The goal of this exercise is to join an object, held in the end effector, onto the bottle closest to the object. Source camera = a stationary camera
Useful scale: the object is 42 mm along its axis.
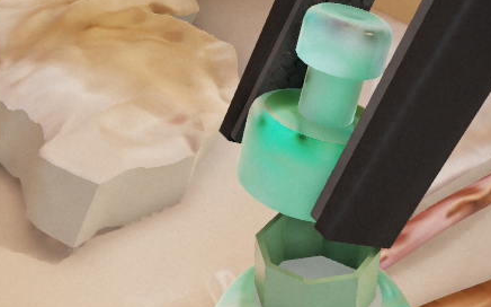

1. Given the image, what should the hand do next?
Tilt the object's top 11 degrees left and 7 degrees toward the camera, pivoting on its lower end. Move the object 3.4 mm right and 13.6 mm toward the camera. Then slide it straight on.

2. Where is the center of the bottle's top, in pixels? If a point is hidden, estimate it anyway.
(317, 242)

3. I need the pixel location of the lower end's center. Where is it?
(306, 184)

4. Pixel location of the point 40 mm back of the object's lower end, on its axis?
(349, 24)

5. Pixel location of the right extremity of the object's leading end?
(375, 200)

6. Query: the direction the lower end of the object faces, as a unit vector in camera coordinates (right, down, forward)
[-0.25, 0.89, 0.39]

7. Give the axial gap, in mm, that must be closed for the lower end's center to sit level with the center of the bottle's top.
5.9 mm

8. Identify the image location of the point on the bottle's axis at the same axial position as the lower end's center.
(318, 221)

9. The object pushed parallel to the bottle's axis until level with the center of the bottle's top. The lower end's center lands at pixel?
(304, 205)
